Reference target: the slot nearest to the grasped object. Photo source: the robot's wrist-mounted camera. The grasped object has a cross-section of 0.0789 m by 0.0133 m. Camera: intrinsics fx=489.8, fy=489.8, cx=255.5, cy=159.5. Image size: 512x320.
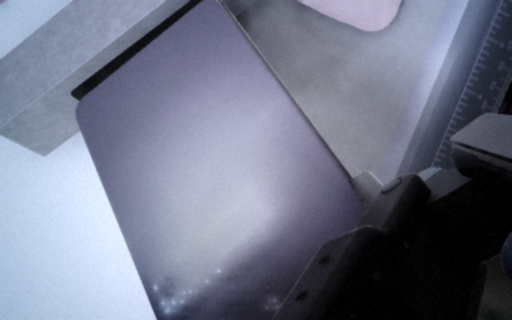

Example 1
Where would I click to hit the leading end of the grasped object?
[147, 56]
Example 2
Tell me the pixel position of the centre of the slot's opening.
[146, 51]
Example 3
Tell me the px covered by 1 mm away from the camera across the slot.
1.8
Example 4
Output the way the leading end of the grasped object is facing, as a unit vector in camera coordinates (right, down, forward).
[-0.46, -0.74, 0.49]
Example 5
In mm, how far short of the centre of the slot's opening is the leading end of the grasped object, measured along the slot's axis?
8.5 mm
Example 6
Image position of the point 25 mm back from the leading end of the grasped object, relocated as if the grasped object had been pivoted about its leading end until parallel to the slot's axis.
[160, 96]
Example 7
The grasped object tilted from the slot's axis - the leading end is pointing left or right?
Left
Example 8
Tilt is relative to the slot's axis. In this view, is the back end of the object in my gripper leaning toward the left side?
No
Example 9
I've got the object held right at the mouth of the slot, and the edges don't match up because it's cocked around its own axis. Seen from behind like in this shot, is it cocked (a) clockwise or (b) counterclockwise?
a
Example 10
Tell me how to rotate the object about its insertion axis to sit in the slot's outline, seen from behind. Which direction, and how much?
Counterclockwise, 2 degrees
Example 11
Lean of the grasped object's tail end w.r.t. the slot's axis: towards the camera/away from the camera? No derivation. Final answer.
Away
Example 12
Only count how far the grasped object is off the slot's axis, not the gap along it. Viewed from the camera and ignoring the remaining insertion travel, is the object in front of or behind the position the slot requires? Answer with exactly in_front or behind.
in_front
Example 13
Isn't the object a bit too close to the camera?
Yes
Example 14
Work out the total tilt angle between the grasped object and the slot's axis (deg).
9
